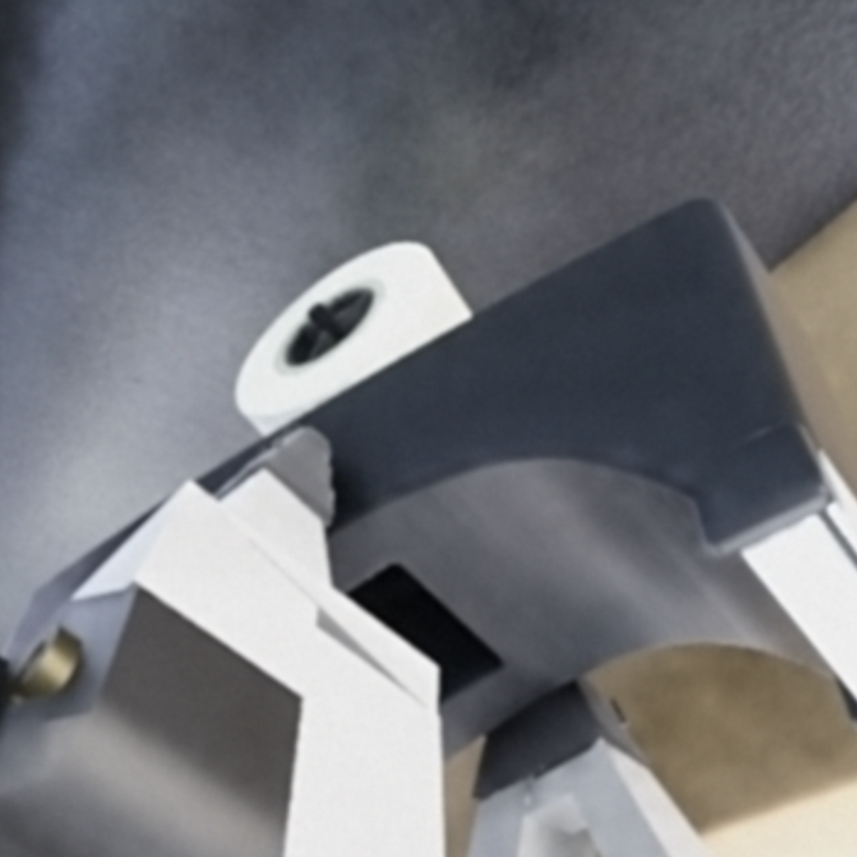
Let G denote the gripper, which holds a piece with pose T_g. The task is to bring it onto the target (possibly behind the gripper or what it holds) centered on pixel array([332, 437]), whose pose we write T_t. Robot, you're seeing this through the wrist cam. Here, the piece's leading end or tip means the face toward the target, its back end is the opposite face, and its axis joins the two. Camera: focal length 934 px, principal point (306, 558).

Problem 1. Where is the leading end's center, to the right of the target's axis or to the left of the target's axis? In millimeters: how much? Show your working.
Leading end at (361, 519), target at (332, 437)
Gap along the axis ≈ 18.7 mm
Pushed straight on, it lands at (376, 452)
Its miss has a component of 46.4 px to the right
Scale that way ≈ 5.07 px/mm
Offset = 46.4 / 5.07 = 9.2 mm
Answer: 9.2 mm right
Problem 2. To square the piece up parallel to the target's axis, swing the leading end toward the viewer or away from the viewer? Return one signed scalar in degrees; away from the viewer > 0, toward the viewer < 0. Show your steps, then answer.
If it were straight, the piece would be seen about 47° from end-on
It's seen about 40° from end-on
Its back end leans 47 - 40 = 7° toward the viewer, so its leading end points away from the viewer
Answer: -7
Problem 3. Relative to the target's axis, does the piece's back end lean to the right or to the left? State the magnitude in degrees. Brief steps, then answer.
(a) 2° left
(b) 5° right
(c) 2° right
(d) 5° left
Leading end at (361, 519)
10 mm back along its center line: (355, 555)
If it were straight, that would be at (351, 559)
The difference has a component of 2.5 px to the right
At about 5.64 px/mm, that's 2.5 / 5.64 = 0.4 mm
Its back end leans asin(0.4 / 10) = 2° that way, so its leading end points to the left
Answer: c
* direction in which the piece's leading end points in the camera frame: [0.14, -0.67, 0.73]
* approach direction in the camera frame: [0.20, -0.74, 0.64]
